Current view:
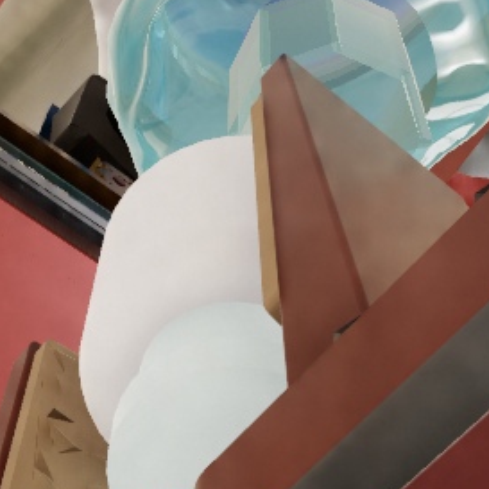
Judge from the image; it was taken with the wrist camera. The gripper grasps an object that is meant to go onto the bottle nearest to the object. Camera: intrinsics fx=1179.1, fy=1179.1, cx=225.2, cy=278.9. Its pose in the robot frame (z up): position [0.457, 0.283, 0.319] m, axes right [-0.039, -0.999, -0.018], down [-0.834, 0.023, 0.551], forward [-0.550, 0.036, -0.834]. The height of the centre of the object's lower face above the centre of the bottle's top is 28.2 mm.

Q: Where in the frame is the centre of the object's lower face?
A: [246, 272]

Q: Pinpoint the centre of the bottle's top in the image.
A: [330, 138]

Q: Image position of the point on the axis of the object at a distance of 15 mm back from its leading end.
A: [246, 345]

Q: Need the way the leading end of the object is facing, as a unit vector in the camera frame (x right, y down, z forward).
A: [0.01, -0.47, 0.88]

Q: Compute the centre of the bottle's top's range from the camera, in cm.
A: 14.9 cm

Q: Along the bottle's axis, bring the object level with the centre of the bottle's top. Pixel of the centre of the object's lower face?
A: [246, 150]

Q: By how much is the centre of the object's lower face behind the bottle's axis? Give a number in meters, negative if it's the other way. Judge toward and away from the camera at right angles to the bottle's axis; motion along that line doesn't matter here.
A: 0.001

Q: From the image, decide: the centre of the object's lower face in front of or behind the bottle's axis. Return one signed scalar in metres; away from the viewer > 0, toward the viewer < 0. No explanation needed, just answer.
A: 0.001

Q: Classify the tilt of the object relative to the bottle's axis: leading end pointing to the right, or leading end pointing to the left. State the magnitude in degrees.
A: 1° left

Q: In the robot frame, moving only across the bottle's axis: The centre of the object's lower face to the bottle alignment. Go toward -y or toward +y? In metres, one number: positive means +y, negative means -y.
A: -0.011

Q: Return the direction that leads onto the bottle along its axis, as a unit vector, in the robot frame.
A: [0.00, 0.00, -1.00]

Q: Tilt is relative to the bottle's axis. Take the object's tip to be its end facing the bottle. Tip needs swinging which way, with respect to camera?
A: Toward the camera.

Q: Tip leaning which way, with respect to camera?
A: Away from the camera.
